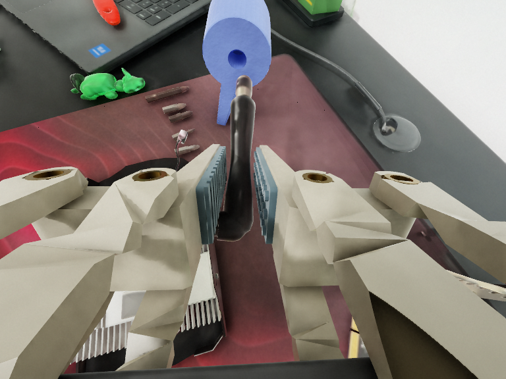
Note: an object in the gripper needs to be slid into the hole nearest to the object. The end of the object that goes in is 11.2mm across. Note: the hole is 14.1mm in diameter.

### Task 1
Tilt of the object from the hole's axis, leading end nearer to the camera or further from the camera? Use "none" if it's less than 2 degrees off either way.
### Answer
none
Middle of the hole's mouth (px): (237, 59)
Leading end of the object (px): (244, 81)
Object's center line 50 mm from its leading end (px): (240, 139)
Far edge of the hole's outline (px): (236, 69)
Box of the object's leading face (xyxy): [236, 73, 251, 88]
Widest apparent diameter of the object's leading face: 15 px
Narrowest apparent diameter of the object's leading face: 14 px
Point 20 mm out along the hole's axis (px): (235, 78)
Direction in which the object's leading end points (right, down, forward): [0.02, -0.93, 0.38]
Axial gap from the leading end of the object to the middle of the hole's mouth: 24.3 mm
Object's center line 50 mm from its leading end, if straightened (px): (241, 140)
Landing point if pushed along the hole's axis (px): (245, 58)
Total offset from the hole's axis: 6.3 mm
